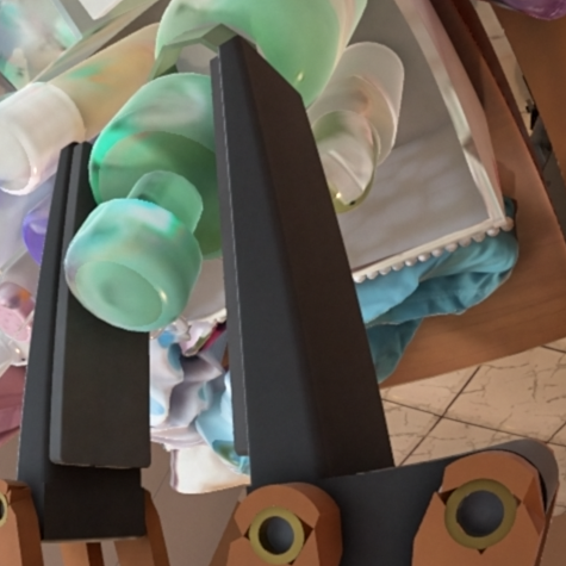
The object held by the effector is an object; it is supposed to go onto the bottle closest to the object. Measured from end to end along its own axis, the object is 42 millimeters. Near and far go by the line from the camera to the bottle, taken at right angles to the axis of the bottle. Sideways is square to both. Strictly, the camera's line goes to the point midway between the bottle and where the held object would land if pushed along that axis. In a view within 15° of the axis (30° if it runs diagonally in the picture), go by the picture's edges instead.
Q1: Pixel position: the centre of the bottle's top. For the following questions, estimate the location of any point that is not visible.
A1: (197, 90)
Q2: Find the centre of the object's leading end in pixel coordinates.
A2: (196, 147)
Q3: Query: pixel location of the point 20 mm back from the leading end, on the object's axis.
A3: (165, 205)
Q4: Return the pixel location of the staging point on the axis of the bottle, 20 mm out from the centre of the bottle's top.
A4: (161, 122)
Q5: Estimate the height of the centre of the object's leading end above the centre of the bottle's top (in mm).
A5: 25.0
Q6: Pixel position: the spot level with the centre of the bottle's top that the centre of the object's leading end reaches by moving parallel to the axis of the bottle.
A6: (236, 102)
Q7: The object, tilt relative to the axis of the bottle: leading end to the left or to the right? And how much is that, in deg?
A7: 7° left
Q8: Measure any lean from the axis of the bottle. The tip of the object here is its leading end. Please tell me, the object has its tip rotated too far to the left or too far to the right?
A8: Too far to the left.
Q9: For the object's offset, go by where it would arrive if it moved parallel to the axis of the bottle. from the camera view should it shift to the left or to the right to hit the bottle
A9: to the left
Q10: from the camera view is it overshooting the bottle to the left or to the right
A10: to the right
